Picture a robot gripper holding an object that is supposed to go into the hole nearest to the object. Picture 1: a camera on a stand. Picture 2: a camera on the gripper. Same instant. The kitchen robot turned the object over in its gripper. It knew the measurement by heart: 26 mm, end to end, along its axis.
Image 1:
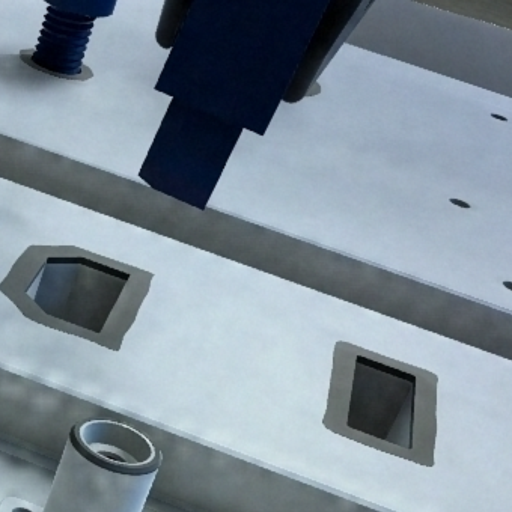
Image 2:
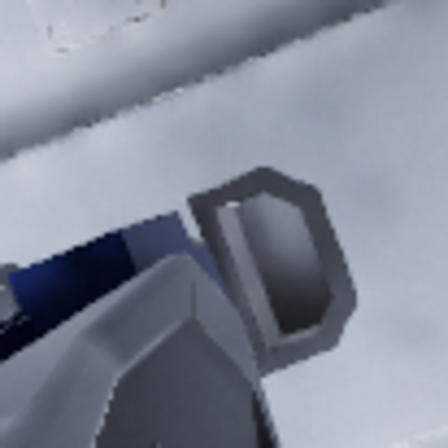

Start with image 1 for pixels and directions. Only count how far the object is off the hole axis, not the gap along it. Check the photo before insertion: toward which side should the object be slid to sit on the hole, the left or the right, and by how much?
The left, 6.5 mm

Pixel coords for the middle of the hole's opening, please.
(77, 289)

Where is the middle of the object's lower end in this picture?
(178, 172)

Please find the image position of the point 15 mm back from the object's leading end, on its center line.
(236, 47)

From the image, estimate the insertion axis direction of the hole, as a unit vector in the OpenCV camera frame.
[-0.24, 0.82, 0.52]

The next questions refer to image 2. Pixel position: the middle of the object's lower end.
(196, 309)

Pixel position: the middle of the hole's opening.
(276, 266)

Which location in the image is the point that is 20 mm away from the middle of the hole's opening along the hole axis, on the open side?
(243, 285)

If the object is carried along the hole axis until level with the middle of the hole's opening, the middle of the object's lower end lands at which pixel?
(228, 291)

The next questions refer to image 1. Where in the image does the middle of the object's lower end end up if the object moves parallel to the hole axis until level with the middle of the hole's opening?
(130, 305)

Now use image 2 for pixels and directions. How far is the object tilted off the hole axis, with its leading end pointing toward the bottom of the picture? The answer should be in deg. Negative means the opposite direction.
-3
